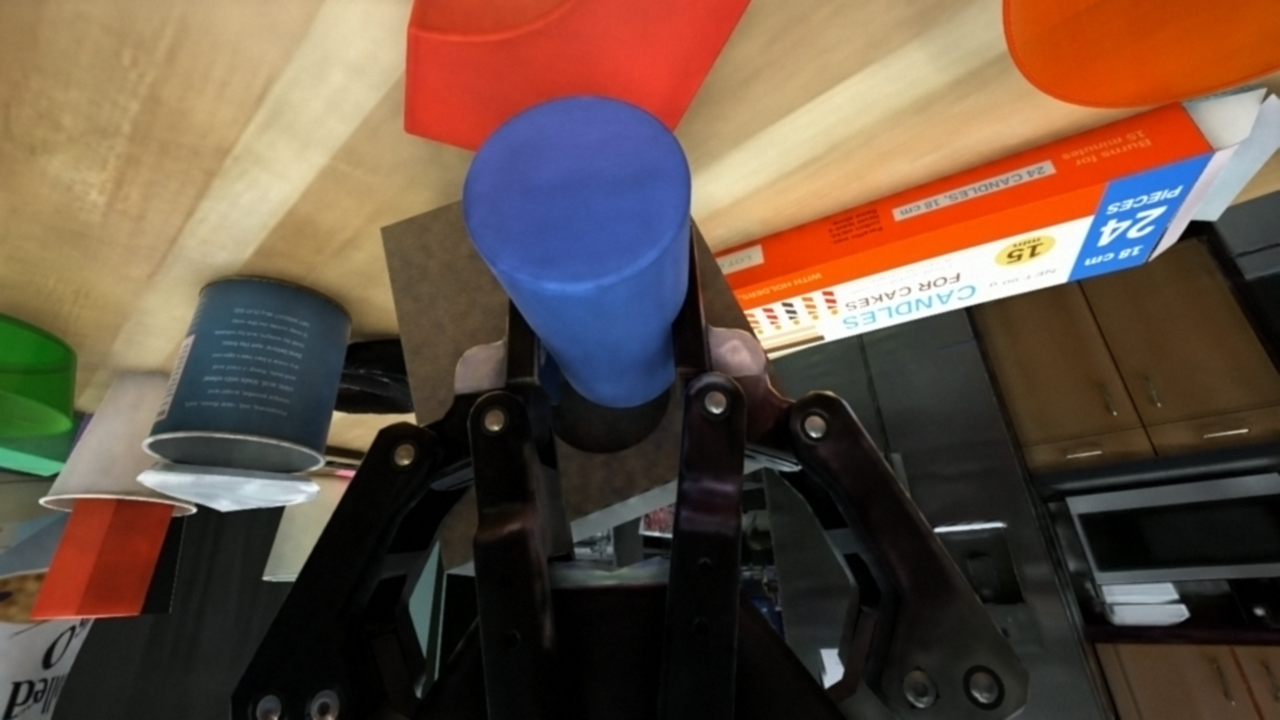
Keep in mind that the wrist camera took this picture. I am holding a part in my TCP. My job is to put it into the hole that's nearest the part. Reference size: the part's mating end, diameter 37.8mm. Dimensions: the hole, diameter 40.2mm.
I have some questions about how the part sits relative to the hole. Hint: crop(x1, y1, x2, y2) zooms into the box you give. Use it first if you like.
crop(330, 90, 870, 630)
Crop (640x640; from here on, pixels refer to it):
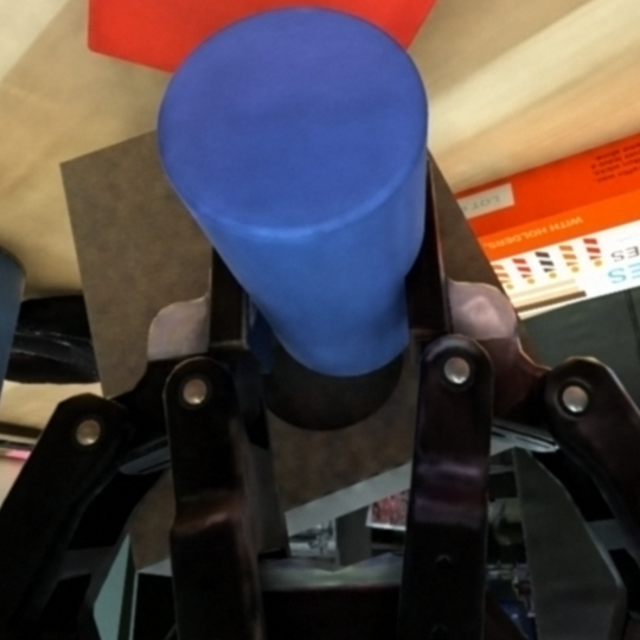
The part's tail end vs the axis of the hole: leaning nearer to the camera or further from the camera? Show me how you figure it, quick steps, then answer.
Leading end at [346, 304]
50 mm back along its center line: [317, 207]
If it were straight, that would be at [310, 181]
The difference has a component of 25.8 px nearer to the camera
At about 4.56 px/mm, that's 25.8 / 4.56 = 5.7 mm
Its tail end leans asin(5.7 / 50) = 7° that way, so its leading end points further from the camera
Answer: nearer
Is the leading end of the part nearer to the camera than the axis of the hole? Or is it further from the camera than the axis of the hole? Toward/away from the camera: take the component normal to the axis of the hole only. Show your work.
Leading end at [346, 304], hole at [325, 354]
Gap along the axis ≈ 7.6 mm
Pushed straight in, it lands at [349, 317]
Its miss has a component of 26.6 px further from the camera
Scale that way ≈ 3.49 px/mm
Offset = 26.6 / 3.49 = 7.6 mm
Answer: further
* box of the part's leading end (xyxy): [271, 236, 421, 377]
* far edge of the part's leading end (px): [322, 240]
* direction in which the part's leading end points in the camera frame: [0.07, 0.32, 0.95]
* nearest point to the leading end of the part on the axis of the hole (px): [320, 342]
